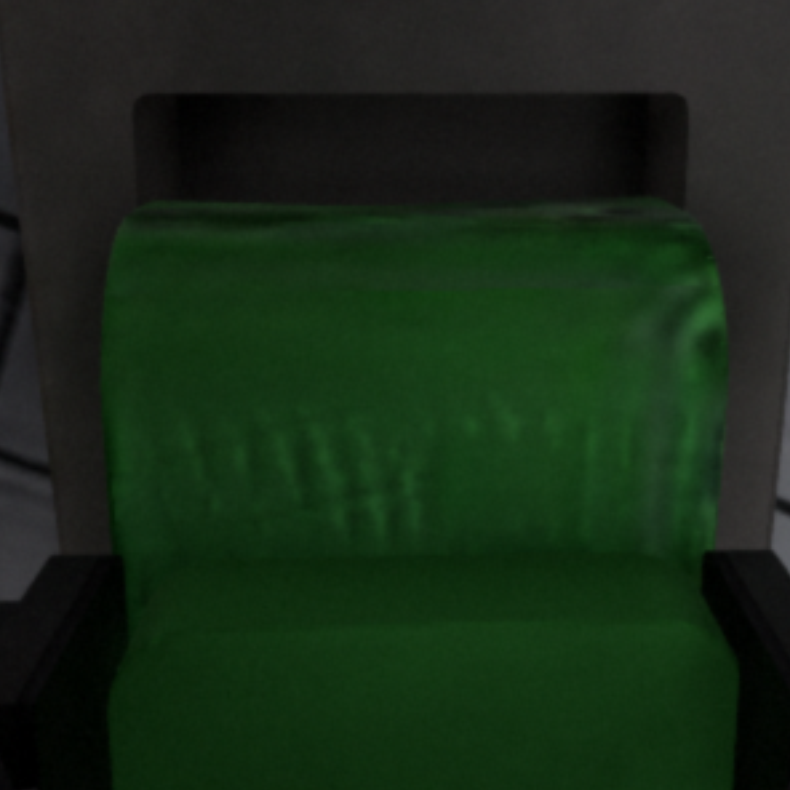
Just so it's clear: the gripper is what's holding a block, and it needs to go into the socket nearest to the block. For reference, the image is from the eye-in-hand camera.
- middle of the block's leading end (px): (407, 448)
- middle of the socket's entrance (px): (412, 354)
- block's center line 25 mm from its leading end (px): (408, 510)
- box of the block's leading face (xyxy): [138, 195, 666, 681]
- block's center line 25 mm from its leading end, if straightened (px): (404, 540)
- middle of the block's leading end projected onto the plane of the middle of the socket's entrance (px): (407, 428)

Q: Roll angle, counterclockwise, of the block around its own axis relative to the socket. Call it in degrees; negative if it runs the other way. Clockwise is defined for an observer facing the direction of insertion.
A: 0.0

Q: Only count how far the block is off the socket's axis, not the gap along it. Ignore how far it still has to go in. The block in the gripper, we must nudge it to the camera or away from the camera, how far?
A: To the camera, 10.4 mm.

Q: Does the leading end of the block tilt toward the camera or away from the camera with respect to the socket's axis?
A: away

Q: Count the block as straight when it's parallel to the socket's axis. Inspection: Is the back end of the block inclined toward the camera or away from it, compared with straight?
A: The back end is inclined 8.3° toward the camera.

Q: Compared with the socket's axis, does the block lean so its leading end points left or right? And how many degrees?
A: 0.7° left
